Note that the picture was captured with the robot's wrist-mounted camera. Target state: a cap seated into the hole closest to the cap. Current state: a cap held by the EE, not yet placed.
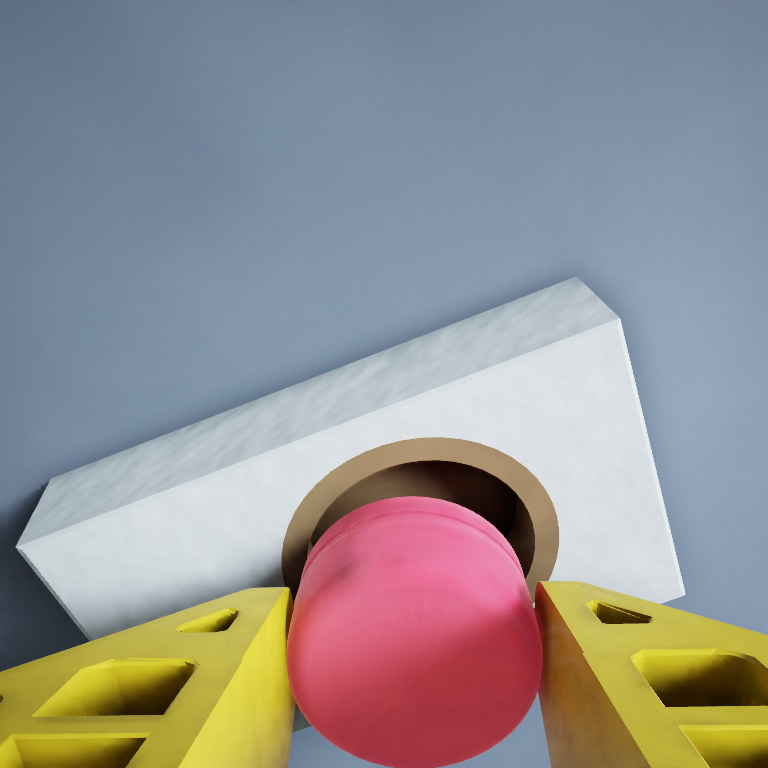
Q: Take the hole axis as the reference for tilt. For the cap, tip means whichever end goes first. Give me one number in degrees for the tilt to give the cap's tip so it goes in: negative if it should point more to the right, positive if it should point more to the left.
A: +6°
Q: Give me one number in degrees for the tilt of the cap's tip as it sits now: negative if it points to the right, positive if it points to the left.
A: -6°
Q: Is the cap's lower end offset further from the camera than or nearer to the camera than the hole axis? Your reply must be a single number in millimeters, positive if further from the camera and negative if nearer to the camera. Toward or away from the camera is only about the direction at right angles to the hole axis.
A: 4
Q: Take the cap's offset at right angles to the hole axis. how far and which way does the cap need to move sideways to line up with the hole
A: 2 mm right
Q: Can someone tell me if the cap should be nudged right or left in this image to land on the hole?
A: It should be nudged right.
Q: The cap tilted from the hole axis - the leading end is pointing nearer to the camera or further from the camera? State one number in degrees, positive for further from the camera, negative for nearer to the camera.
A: 8
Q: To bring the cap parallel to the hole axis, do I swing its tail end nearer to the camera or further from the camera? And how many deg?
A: Further, 8 degrees
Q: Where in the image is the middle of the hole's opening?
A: (422, 557)
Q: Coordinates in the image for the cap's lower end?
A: (412, 594)
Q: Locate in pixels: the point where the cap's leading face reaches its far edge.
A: (430, 683)
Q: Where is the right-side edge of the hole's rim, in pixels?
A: (534, 533)
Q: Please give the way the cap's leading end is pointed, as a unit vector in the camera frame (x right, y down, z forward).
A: [0.02, -0.34, 0.94]
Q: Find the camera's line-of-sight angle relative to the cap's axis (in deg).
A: 35 degrees
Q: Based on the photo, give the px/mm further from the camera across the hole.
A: 5.5
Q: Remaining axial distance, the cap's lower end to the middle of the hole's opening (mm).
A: 3 mm
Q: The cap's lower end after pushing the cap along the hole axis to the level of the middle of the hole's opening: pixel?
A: (409, 580)
